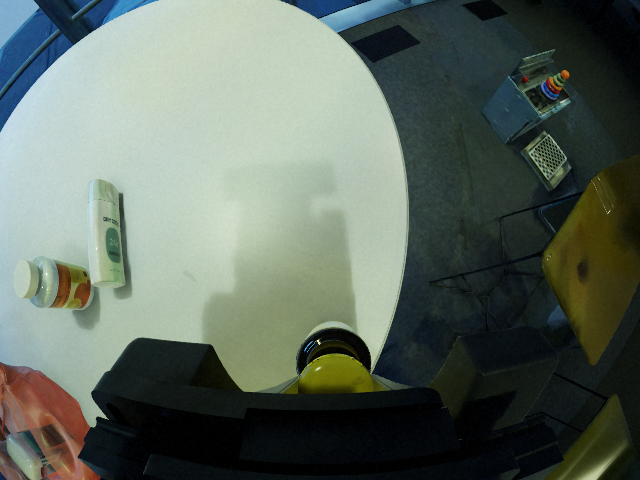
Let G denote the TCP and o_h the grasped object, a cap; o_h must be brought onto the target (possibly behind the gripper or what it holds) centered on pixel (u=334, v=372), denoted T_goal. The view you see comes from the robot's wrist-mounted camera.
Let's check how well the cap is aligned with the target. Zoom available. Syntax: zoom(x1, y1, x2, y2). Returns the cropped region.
zoom(290, 320, 400, 430)
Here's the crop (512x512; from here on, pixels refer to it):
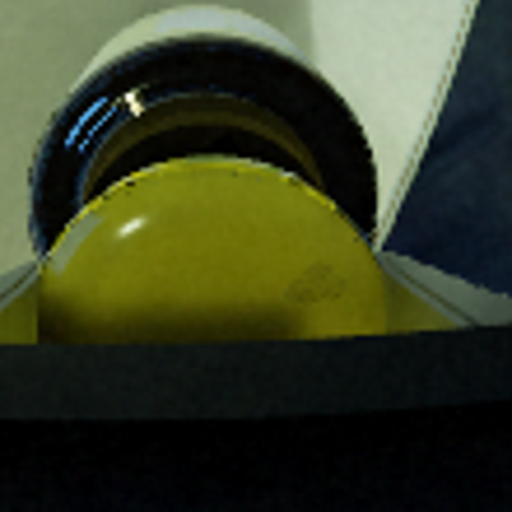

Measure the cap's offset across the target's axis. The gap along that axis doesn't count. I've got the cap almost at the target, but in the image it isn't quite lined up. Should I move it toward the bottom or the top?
top
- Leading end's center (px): (210, 318)
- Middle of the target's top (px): (205, 246)
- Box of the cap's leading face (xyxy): [41, 155, 379, 472]
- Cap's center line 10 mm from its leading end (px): (211, 337)
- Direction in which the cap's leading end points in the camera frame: [0.04, 0.28, 0.96]
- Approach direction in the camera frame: [0.04, 0.22, 0.98]
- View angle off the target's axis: 13°
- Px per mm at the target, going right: 8.2

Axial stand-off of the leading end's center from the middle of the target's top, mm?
Hard to tell from nearly end-on: about 0 to 14 mm. A look from the side would settle it.
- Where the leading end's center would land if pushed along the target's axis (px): (209, 301)
